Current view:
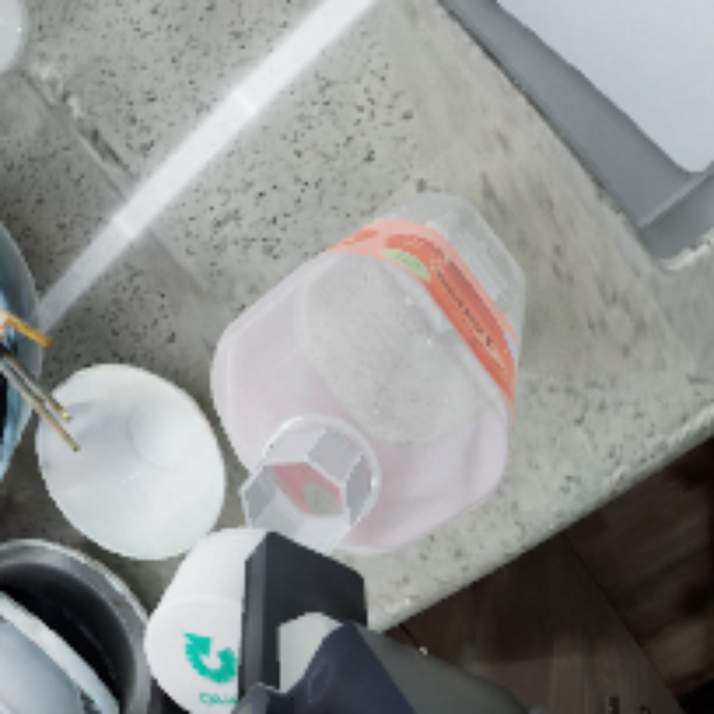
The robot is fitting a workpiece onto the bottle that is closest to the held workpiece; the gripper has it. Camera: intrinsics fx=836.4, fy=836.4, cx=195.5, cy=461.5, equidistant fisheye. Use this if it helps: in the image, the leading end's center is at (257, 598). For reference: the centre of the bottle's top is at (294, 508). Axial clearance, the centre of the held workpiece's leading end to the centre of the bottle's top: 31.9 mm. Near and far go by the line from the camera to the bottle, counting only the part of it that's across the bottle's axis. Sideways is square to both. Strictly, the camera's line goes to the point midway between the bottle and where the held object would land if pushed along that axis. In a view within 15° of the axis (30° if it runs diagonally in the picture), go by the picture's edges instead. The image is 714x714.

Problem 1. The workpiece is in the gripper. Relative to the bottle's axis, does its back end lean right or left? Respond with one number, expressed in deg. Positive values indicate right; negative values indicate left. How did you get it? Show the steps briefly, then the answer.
Leading end at (257, 598)
20 mm back along its center line: (224, 654)
If it were straight, that would be at (221, 653)
The difference has a component of 3.2 px right
At about 5.39 px/mm, that's 3.2 / 5.39 = 0.6 mm
Its back end leans asin(0.6 / 20) = 2° that way, so its leading end points left
Final answer: 2
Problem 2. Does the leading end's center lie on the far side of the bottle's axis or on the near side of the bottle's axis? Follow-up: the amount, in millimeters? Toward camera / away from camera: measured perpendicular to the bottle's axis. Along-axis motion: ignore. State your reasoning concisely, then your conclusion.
Leading end at (257, 598), bottle at (294, 508)
Gap along the axis ≈ 31.9 mm
Pushed straight on, it lands at (301, 527)
Its miss has a component of 12.1 px to the far side
Scale that way ≈ 3.63 px/mm
Offset = 12.1 / 3.63 = 3.3 mm
Final answer: far side, 3.3 mm
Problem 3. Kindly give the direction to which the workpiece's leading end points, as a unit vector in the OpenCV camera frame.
[0.36, -0.39, 0.85]
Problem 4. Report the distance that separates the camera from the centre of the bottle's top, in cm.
19.6 cm
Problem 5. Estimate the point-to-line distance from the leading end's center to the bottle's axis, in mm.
5.1 mm
